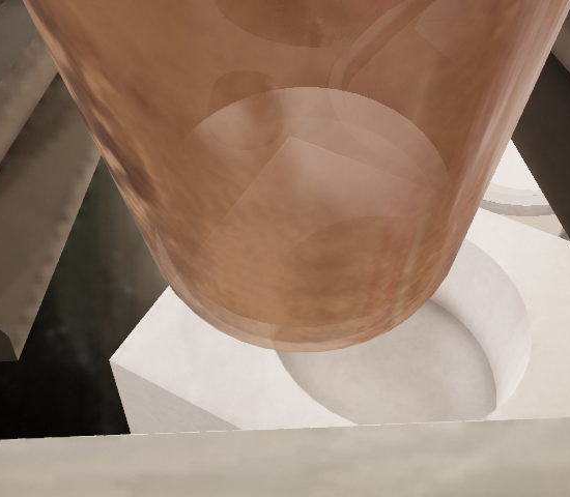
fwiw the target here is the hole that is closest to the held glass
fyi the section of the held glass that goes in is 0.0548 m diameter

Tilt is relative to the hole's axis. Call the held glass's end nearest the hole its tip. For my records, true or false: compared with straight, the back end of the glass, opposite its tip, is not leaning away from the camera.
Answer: True

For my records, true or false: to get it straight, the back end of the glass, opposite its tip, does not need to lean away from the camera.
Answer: False

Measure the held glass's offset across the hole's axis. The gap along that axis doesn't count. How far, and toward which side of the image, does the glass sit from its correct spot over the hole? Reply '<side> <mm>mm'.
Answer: left 20.6mm

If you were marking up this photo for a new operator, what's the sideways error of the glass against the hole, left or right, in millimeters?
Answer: Left, 20.6 mm

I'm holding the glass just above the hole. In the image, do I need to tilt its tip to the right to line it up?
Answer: No

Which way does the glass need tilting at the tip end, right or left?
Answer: Left

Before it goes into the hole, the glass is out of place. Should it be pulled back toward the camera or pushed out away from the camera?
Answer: Pushed out

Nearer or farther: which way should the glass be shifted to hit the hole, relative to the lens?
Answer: Farther

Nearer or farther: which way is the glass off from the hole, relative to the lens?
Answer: Nearer
